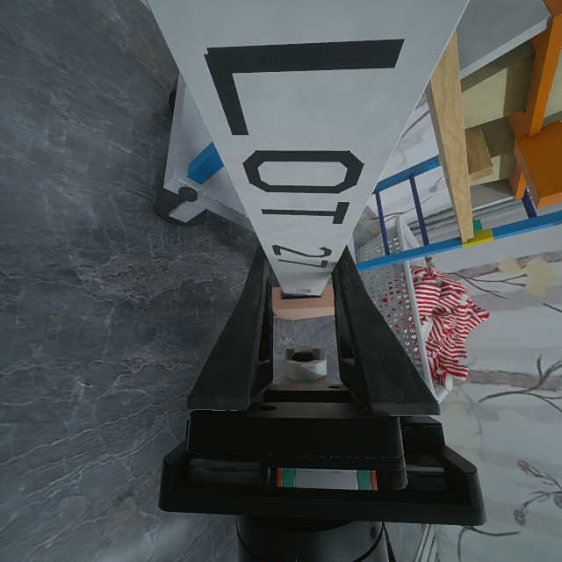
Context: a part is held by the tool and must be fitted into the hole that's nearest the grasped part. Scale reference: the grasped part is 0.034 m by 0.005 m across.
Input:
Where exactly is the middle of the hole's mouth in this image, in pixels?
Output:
[300, 294]
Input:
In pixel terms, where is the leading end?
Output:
[302, 291]
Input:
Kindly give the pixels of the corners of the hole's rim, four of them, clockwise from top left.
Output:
[281, 290], [319, 288], [320, 297], [281, 299]
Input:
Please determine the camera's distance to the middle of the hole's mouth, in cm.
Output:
22.9 cm
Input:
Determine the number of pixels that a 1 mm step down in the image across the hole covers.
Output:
1.0
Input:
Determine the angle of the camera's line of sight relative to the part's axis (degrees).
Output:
10
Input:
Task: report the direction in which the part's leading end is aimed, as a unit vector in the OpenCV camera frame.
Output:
[0.09, 0.21, 0.97]
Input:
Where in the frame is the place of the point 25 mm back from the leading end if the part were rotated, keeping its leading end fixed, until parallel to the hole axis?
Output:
[301, 284]
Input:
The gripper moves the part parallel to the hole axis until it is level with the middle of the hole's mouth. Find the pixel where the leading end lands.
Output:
[302, 294]
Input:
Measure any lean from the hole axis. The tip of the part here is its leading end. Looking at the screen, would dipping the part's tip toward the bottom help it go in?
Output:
Yes
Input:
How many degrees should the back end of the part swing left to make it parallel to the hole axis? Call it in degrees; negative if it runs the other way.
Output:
1
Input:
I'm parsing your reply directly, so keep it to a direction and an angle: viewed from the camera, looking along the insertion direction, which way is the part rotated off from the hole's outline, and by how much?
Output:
clockwise 7°
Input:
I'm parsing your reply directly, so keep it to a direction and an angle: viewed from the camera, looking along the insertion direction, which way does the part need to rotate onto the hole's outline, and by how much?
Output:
counterclockwise 7°
